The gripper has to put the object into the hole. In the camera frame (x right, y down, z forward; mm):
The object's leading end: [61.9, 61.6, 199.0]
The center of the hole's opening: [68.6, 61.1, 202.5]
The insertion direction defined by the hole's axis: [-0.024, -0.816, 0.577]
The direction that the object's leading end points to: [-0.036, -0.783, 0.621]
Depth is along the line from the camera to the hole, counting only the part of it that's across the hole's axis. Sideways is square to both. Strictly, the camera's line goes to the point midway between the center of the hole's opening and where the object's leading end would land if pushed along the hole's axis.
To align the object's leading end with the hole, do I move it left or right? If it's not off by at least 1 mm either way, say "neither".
Right

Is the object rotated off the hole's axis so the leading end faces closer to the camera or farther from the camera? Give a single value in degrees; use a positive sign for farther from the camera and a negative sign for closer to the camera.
+3

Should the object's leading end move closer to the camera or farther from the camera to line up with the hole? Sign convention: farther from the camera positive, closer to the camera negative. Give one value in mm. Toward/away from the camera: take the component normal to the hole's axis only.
+5

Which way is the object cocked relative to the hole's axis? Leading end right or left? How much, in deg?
Left, 2 deg
